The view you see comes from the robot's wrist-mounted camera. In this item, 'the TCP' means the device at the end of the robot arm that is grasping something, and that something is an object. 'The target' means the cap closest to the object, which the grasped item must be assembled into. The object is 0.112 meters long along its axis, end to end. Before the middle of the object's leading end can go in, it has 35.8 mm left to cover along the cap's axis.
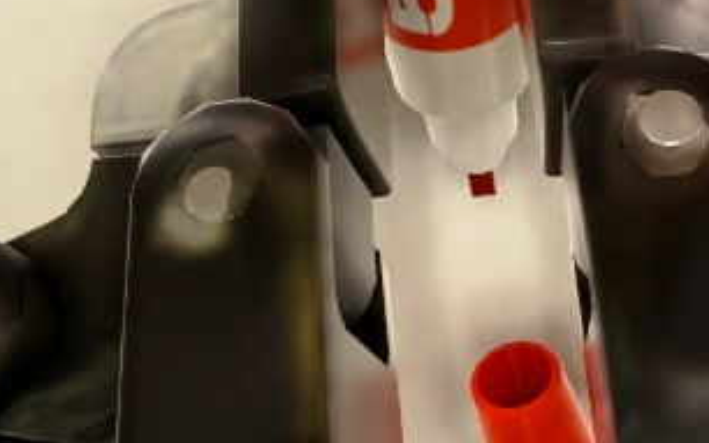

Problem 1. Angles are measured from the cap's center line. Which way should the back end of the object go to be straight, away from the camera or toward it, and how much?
Away from the camera, 14 degrees.

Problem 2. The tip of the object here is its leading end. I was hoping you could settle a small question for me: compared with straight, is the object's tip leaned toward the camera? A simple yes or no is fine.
No

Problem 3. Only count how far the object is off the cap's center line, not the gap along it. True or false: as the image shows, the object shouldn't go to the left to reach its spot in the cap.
False

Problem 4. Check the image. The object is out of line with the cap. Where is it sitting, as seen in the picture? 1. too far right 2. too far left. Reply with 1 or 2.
1

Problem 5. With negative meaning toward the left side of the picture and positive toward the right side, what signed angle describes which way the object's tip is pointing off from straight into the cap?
-5°

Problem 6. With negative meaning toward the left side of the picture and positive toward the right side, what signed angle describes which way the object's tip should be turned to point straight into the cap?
+5°
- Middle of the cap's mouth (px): (514, 376)
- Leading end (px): (483, 187)
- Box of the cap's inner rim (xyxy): [477, 346, 552, 408]
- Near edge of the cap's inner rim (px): (524, 405)
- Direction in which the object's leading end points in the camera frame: [0.10, 0.67, 0.73]
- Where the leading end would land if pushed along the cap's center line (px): (540, 360)
